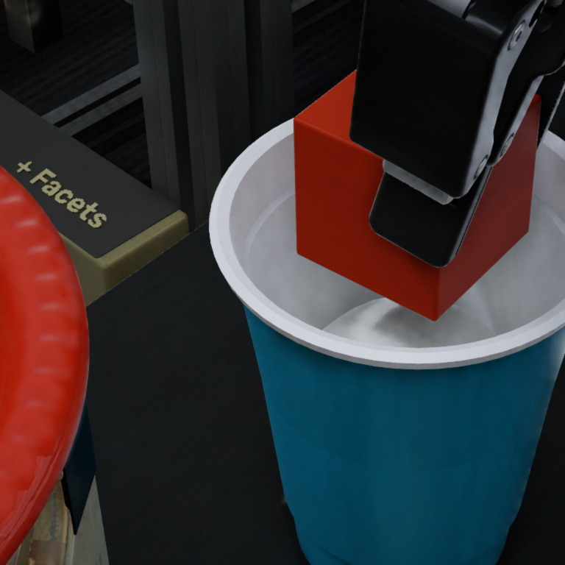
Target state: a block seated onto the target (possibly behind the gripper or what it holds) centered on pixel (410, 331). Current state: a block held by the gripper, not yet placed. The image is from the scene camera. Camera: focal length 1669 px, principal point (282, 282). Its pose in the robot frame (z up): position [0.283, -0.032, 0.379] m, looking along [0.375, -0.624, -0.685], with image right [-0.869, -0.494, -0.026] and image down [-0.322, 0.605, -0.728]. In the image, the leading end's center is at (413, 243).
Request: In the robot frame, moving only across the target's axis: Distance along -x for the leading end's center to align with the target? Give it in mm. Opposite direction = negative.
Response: 3.7
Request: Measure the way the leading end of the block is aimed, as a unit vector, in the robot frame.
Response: [-0.01, 0.02, -1.00]
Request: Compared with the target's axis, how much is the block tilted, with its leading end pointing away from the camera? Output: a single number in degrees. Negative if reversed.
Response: -1
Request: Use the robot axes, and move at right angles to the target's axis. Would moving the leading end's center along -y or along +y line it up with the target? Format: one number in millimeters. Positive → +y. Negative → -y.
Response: 7.4
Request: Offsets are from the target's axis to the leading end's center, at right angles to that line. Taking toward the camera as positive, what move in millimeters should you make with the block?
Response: 8.3 mm
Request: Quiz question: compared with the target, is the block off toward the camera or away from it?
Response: Away from it
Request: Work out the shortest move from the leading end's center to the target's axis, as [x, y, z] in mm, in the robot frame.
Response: [-3.7, 7.4, 0.0]
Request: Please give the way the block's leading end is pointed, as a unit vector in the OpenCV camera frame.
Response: [0.02, 0.74, 0.67]
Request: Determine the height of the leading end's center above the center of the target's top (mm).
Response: 24.1 mm
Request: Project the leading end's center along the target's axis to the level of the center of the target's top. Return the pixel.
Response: (410, 309)
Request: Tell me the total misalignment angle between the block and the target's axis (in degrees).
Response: 1°
